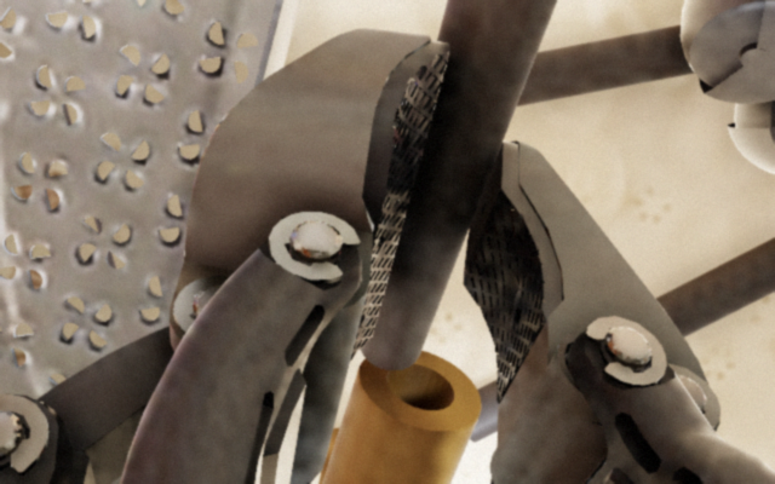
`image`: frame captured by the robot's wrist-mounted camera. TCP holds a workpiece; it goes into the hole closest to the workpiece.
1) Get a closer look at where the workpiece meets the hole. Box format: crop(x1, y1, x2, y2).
crop(130, 84, 530, 484)
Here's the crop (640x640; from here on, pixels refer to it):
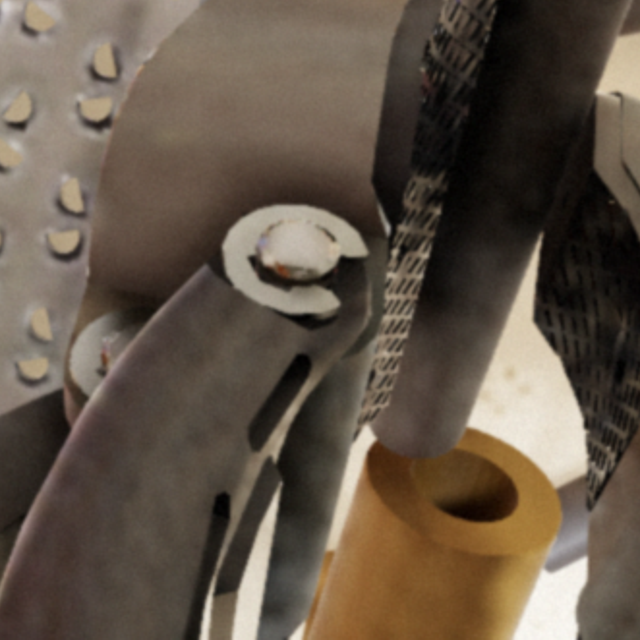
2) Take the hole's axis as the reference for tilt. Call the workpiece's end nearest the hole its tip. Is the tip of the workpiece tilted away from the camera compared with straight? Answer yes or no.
yes
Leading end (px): (415, 416)
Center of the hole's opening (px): (464, 483)
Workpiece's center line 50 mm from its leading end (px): (500, 155)
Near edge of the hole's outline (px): (454, 517)
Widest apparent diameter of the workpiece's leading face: 102 px
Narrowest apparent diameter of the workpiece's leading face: 84 px
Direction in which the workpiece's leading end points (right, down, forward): [-0.17, 0.65, 0.74]
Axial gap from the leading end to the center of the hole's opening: 8 mm
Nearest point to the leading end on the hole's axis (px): (481, 437)
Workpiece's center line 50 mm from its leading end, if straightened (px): (529, 74)
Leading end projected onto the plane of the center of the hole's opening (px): (400, 463)
